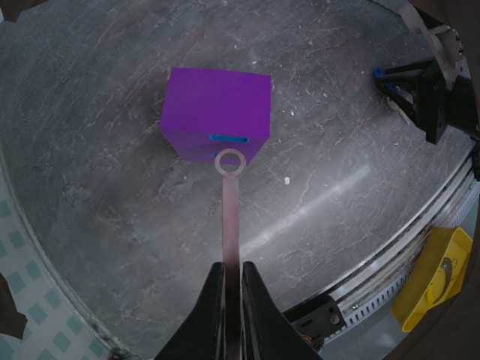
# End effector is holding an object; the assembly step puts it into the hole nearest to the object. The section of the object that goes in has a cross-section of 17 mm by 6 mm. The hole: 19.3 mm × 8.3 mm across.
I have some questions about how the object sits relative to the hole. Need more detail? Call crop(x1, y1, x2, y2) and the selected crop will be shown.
crop(130, 130, 290, 290)
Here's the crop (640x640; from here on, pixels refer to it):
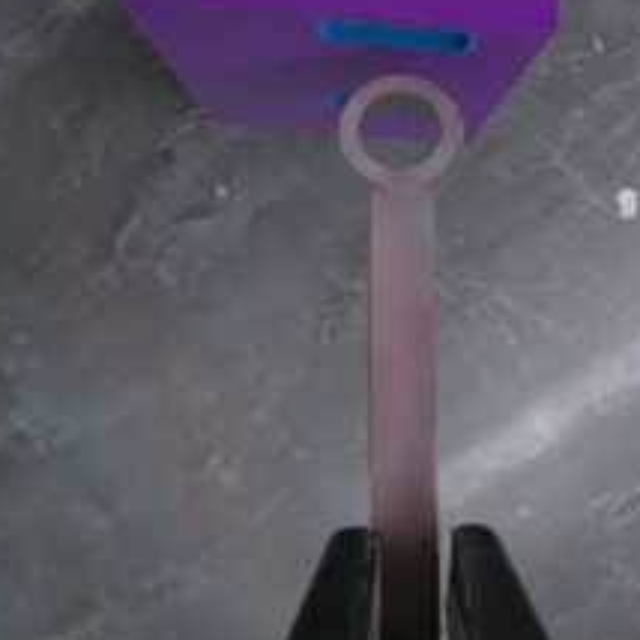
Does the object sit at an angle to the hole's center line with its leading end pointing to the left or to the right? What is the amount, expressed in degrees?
left, 4.6°
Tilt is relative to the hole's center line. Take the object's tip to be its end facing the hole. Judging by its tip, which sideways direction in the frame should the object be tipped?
Right
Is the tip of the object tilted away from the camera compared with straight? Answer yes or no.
yes
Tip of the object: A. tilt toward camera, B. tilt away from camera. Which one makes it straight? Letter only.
A
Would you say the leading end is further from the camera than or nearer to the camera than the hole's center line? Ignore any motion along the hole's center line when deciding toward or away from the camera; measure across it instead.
further
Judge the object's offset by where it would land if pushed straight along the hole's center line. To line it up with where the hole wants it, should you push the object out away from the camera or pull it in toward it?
Pull in
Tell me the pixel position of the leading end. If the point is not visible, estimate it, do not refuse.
[399, 80]
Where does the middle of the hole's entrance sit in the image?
[397, 36]
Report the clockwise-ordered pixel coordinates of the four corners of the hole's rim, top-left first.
[326, 20], [472, 34], [463, 51], [327, 39]
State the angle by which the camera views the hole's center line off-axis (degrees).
72.4°
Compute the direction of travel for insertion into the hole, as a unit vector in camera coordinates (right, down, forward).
[0.07, -0.99, 0.12]
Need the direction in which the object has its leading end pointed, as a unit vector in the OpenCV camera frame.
[-0.02, -0.95, 0.30]
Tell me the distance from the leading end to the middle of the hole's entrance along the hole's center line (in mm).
5.4 mm
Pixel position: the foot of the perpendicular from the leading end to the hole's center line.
[394, 74]
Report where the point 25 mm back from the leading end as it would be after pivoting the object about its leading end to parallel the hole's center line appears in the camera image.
[385, 262]
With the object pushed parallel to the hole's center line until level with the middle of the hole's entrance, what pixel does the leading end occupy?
[402, 43]
